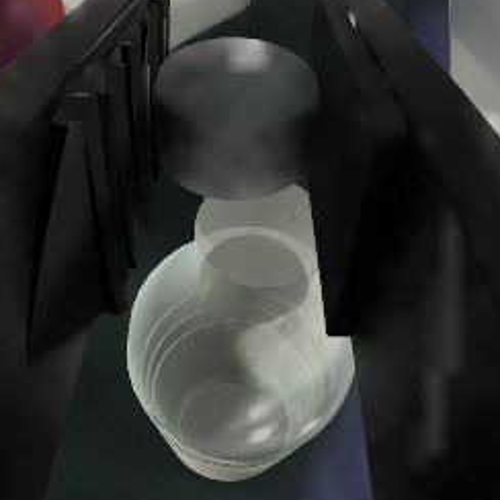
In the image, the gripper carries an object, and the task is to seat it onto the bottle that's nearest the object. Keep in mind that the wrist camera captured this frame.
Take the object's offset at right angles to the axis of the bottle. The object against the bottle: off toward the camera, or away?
away

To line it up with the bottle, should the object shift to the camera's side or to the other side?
the camera's side

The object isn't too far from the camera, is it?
Yes, it is.

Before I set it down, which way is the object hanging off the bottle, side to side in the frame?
Left

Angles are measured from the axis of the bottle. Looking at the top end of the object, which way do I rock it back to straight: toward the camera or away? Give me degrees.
Toward the camera, 7°
